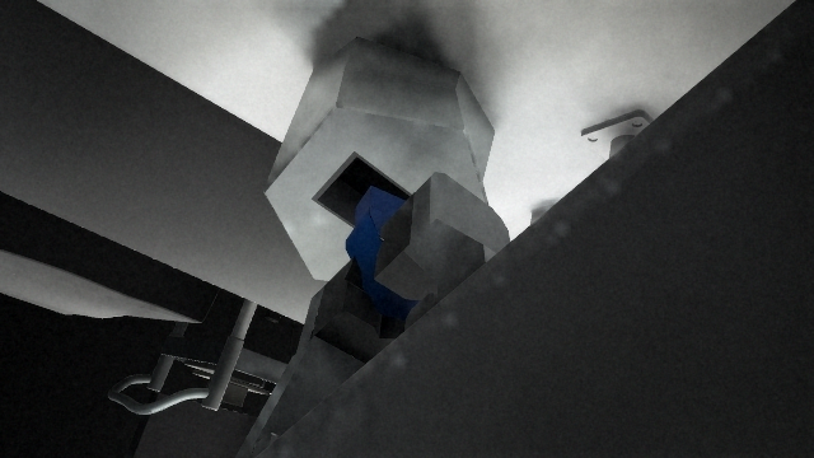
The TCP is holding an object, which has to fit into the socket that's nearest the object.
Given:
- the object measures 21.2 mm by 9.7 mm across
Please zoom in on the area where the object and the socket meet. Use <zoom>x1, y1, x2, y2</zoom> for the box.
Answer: <zoom>300, 60, 590, 350</zoom>
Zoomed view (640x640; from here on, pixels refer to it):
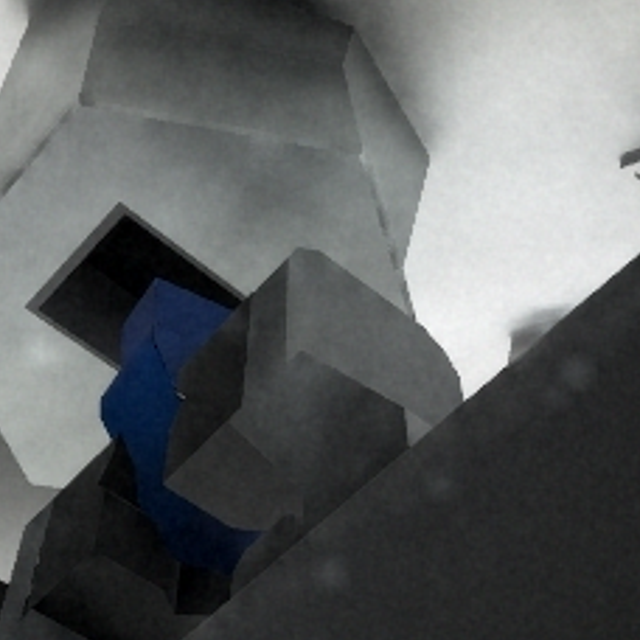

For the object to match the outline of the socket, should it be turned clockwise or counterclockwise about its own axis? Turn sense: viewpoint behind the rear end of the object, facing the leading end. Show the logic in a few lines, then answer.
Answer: Across its leading end, its midline runs from [138, 302] to [303, 372]
Matched to the socket, that would run from [148, 291] to [293, 383]
So it's rolled about 10° counterclockwise
So: clockwise

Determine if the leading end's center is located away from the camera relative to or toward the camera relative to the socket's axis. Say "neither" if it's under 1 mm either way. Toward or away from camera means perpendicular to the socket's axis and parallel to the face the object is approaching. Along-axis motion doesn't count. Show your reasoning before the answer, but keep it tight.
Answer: Leading end at [223, 338], socket at [180, 334]
Gap along the axis ≈ 7.6 mm
Pushed straight in, it lands at [223, 297]
Its miss has a component of 37.6 px toward the camera
Scale that way ≈ 8.34 px/mm
Offset = 37.6 / 8.34 = 4.5 mm
So: toward

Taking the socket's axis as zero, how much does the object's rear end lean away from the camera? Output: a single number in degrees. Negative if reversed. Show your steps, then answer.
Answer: If it were straight, the object would be seen about 33° from end-on
It's seen about 40° from end-on
Its rear end leans 40 - 33 = 7° away from the camera, so its leading end points toward the camera
So: 7

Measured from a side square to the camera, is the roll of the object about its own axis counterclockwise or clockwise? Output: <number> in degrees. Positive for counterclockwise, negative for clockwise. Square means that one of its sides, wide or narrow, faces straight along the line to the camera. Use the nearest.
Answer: -35

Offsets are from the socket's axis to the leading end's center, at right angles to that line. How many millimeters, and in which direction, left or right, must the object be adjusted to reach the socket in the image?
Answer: 4.3 mm, left

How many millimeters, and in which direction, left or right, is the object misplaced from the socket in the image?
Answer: 4.3 mm, right

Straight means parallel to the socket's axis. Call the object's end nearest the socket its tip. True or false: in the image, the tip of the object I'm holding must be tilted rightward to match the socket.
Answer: True

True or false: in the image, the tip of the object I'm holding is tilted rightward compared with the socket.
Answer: False

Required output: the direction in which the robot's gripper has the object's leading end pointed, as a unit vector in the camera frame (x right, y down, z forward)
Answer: [-0.07, -0.66, 0.75]

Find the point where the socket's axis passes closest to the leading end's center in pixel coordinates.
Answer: [178, 376]

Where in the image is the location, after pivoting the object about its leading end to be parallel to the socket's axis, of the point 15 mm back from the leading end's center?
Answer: [224, 434]
